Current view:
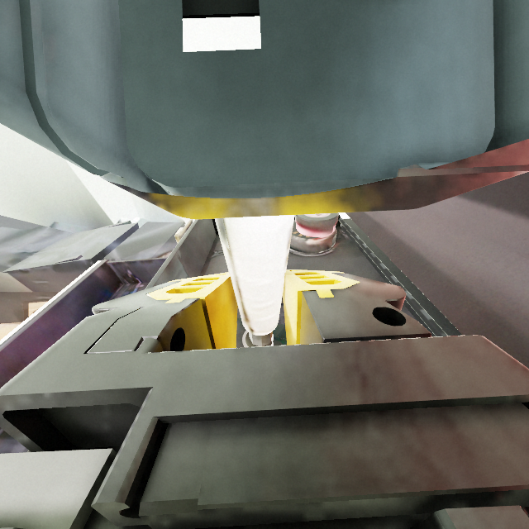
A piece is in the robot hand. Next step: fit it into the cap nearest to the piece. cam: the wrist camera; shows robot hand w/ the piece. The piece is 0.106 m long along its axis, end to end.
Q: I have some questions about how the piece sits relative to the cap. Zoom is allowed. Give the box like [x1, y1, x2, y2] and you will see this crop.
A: [230, 260, 340, 370]
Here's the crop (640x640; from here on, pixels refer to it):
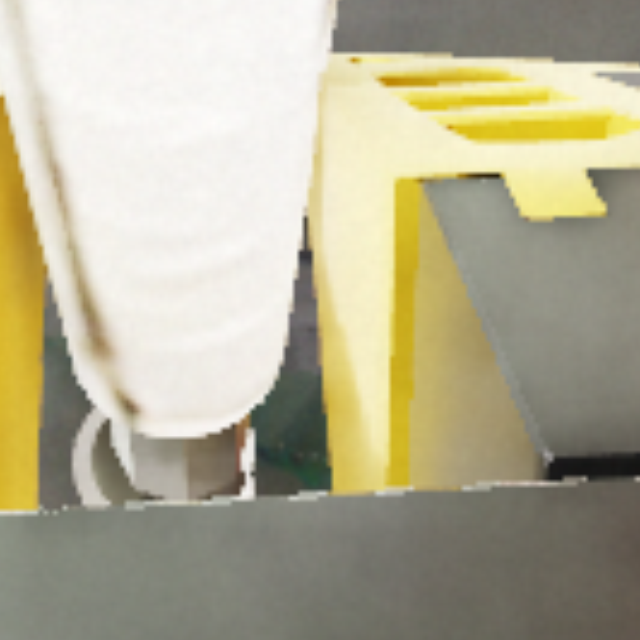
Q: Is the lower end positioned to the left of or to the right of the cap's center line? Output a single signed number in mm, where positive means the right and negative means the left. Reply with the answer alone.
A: 2.6
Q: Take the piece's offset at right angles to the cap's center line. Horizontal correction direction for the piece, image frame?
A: left
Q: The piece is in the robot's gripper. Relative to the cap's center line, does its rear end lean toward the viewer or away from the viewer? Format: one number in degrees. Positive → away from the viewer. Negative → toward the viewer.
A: -6
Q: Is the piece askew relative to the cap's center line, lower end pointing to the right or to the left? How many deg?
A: 3° left
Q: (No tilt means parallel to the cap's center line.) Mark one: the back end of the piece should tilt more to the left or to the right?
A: left
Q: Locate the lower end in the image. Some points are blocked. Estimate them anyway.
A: [181, 438]
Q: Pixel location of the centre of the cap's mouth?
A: [163, 451]
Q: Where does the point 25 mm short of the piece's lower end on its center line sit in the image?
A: [176, 329]
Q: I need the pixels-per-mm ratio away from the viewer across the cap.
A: 7.0
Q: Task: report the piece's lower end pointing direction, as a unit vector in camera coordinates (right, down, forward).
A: [0.01, 0.75, 0.66]
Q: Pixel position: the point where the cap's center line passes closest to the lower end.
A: [161, 442]
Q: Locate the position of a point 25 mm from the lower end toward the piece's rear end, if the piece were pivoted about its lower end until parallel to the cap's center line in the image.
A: [163, 313]
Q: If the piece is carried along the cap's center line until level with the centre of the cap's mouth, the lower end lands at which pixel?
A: [183, 448]
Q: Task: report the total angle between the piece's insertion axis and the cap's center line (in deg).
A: 6
